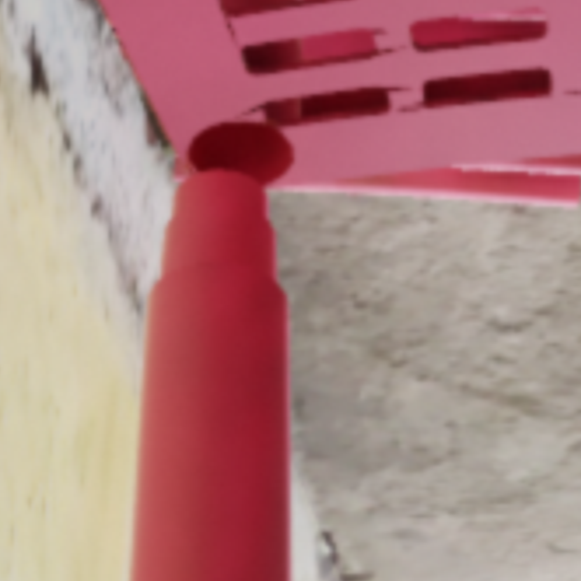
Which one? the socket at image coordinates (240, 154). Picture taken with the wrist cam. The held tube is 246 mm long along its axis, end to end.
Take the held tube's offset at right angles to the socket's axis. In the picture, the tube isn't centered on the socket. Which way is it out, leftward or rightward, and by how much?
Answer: Leftward, 4 mm
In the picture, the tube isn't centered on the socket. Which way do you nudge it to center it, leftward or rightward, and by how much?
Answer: Rightward, 4 mm
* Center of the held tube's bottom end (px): x=220, y=202
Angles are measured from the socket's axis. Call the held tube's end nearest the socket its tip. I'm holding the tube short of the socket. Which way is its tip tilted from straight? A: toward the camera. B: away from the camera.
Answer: B
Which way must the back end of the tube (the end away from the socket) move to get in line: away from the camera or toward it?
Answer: Away from the camera
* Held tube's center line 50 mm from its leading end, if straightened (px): x=209, y=445
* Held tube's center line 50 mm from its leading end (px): x=214, y=432
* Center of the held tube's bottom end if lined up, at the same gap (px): x=238, y=232
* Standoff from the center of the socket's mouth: 20 mm
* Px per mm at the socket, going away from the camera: 3.1
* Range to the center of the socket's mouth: 23.6 cm
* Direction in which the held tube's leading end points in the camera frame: [0.01, -0.90, 0.44]
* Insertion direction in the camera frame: [0.03, -0.93, 0.36]
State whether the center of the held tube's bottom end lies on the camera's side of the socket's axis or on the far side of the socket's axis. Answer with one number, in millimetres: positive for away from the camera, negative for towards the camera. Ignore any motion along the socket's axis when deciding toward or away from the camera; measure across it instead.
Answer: -9
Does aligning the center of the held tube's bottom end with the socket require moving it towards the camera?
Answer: No
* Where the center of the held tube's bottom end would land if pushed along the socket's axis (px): x=224, y=123
